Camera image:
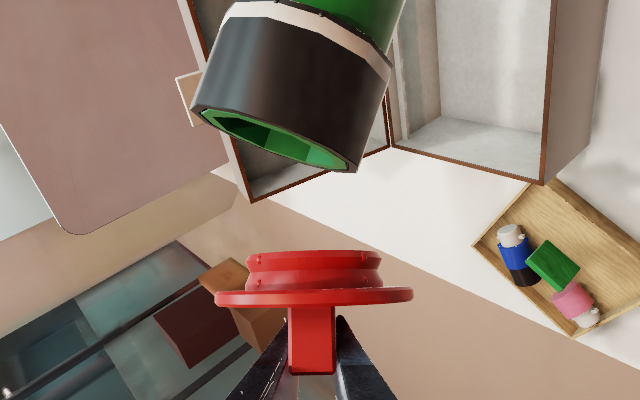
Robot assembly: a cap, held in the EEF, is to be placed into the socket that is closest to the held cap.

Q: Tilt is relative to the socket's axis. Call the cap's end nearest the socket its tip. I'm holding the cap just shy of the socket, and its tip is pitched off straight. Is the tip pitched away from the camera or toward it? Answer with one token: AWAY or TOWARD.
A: AWAY
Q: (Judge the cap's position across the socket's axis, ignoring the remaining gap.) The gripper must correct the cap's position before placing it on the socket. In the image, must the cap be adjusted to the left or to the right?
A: To the left
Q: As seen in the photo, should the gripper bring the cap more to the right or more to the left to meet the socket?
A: It should bring it more to the left.
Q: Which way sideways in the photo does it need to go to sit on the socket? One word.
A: left
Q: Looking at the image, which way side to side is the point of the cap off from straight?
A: Left
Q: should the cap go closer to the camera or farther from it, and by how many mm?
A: farther from the camera, 19.6 mm
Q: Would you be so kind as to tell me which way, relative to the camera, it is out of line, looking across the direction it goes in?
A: Toward the camera
